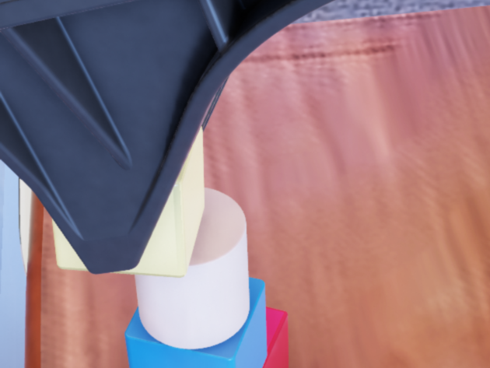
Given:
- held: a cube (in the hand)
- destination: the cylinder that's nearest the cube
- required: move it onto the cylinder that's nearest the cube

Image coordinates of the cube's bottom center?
[133, 237]
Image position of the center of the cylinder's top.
[187, 224]
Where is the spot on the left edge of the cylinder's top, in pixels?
[128, 230]
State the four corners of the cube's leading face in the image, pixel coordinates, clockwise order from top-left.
[83, 196], [205, 205], [186, 280], [55, 270]
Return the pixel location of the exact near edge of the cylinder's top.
[192, 266]
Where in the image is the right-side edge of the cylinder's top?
[246, 218]
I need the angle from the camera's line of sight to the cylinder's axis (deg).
46 deg
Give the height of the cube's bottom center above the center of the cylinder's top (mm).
3 mm
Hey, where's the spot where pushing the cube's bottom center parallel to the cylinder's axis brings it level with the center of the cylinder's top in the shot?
[134, 245]
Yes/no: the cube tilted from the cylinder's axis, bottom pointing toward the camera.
yes
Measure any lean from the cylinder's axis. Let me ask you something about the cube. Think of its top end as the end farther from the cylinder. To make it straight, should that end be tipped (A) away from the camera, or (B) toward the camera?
B
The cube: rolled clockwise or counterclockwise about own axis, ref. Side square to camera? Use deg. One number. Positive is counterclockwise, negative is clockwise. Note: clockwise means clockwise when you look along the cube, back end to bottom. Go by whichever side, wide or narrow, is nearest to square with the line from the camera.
-14
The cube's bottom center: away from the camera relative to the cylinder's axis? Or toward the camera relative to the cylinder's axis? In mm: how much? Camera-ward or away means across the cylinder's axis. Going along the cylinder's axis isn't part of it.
toward, 5 mm
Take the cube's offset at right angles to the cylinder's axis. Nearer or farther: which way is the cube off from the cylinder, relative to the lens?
Nearer
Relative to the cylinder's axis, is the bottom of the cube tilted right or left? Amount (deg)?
left, 2 deg
